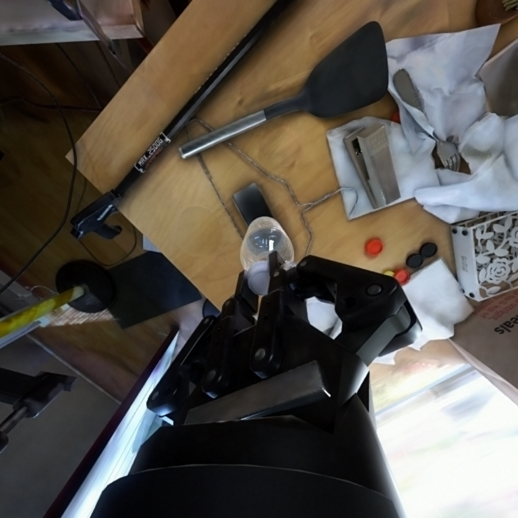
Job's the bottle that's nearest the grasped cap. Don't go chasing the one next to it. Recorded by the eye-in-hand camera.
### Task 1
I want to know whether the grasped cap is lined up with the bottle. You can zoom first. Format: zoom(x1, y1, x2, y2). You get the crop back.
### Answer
zoom(210, 220, 310, 320)
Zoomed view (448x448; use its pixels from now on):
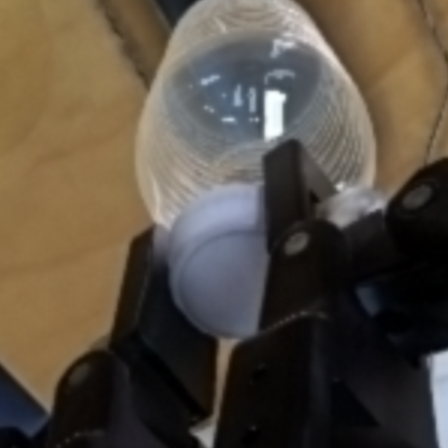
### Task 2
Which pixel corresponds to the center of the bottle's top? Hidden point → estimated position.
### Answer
(259, 202)
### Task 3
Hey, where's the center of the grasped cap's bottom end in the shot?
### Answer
(242, 247)
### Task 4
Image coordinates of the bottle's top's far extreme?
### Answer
(263, 261)
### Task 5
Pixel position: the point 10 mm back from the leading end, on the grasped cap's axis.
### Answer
(244, 279)
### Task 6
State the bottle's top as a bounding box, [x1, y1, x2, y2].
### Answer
[197, 142, 323, 260]
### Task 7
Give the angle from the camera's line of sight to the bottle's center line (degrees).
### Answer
18.7
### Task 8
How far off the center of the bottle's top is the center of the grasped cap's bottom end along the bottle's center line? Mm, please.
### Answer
28.3 mm
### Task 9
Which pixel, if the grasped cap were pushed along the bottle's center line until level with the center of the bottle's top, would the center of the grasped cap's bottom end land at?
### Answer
(240, 200)
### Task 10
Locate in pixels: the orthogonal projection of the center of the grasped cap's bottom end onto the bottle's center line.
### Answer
(264, 250)
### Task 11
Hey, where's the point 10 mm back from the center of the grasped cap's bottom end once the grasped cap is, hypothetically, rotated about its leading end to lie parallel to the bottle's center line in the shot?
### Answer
(243, 268)
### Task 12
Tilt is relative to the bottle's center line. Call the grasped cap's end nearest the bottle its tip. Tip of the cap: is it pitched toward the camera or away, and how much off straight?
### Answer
Toward, 13.5°
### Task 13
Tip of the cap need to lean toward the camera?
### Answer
No
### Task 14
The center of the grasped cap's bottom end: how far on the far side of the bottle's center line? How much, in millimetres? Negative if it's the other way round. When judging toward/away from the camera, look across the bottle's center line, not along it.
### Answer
-0.9
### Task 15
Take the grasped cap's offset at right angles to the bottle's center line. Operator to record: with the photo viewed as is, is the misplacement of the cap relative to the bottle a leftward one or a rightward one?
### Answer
Leftward
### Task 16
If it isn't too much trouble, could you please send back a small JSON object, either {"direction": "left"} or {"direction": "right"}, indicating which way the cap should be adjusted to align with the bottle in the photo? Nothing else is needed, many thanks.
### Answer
{"direction": "right"}
